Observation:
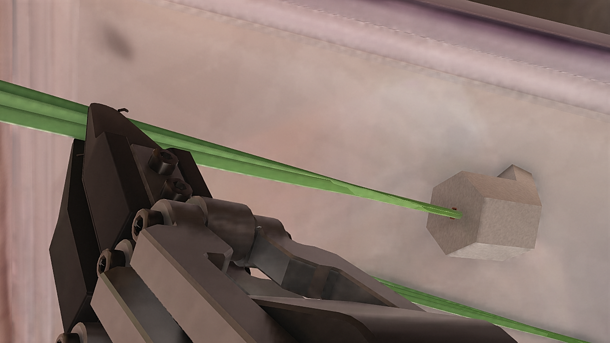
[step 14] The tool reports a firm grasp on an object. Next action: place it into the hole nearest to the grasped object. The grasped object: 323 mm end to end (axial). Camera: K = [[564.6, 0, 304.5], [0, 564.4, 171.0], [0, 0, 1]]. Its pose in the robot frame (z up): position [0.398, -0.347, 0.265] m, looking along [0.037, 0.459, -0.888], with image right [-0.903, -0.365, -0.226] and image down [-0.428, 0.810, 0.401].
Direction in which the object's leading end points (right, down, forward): [0.77, 0.20, 0.61]
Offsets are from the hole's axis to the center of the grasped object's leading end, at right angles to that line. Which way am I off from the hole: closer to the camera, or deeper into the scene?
Closer to the camera.
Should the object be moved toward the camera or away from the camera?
away from the camera
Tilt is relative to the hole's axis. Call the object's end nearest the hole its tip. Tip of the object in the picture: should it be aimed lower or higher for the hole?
higher
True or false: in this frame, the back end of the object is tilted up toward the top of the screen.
True
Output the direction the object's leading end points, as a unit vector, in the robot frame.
[-0.76, 0.16, -0.63]
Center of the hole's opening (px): (453, 213)
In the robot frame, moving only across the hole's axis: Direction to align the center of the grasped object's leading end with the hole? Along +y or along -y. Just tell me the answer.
+y
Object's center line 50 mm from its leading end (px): (382, 195)
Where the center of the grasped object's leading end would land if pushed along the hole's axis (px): (463, 215)
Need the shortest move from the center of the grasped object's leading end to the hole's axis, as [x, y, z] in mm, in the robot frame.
[3.2, 3.3, -4.8]
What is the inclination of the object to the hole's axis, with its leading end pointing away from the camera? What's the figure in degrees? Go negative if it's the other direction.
10
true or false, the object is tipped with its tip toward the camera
false
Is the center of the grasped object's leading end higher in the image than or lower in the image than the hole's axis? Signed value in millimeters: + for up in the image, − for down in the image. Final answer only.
0
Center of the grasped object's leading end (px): (460, 215)
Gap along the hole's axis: 2 mm
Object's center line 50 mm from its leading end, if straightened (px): (366, 202)
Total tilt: 11°
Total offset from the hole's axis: 7 mm
